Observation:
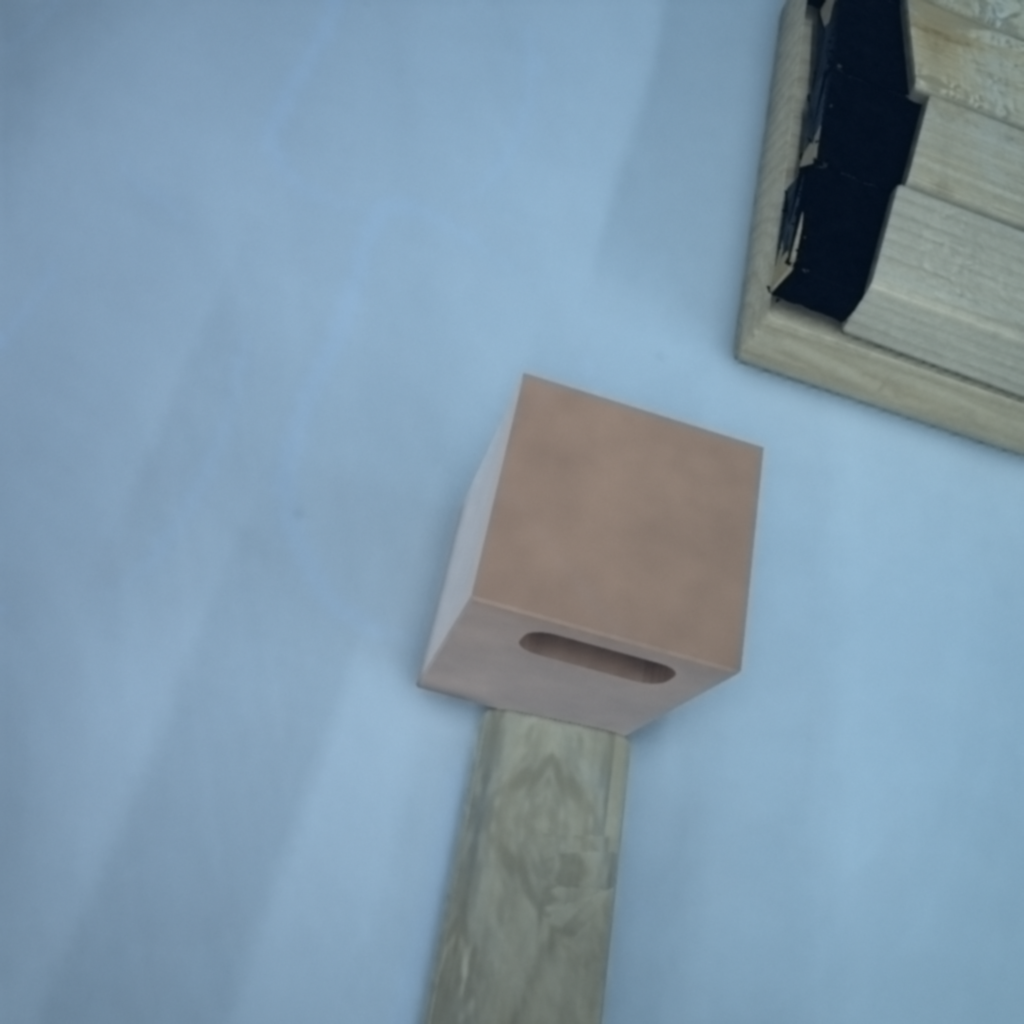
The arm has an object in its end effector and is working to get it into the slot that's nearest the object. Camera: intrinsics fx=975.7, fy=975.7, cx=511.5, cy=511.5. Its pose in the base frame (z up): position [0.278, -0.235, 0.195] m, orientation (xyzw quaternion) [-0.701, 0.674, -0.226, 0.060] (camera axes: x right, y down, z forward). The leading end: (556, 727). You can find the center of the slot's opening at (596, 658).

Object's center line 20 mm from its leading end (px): (537, 854)
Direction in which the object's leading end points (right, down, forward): [0.17, -0.85, 0.50]
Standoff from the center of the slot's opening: 11.6 mm
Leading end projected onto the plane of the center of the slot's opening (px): (568, 659)
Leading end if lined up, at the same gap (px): (585, 728)
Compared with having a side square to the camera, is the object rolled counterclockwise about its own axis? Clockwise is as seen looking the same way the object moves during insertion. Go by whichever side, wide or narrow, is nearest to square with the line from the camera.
No
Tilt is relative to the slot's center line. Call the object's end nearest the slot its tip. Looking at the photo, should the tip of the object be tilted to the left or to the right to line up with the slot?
To the right.
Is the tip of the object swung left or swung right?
It's swung left.
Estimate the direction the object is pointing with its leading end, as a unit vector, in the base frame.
[0.98, -0.20, -0.08]
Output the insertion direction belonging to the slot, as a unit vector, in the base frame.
[0.98, -0.22, 0.00]
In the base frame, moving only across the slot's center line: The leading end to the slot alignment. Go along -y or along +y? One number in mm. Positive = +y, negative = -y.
-3.5
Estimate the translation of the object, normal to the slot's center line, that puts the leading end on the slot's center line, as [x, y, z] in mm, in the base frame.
[-0.8, -3.5, 4.4]
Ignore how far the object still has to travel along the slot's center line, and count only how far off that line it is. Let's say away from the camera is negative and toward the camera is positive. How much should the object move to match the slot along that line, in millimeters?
+3.3 mm
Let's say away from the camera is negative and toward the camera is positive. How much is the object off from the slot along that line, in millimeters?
-3.3 mm
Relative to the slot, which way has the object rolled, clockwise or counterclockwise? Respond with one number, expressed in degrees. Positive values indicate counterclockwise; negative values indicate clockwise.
6
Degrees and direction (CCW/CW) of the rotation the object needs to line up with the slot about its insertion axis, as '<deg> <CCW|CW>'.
6 CW
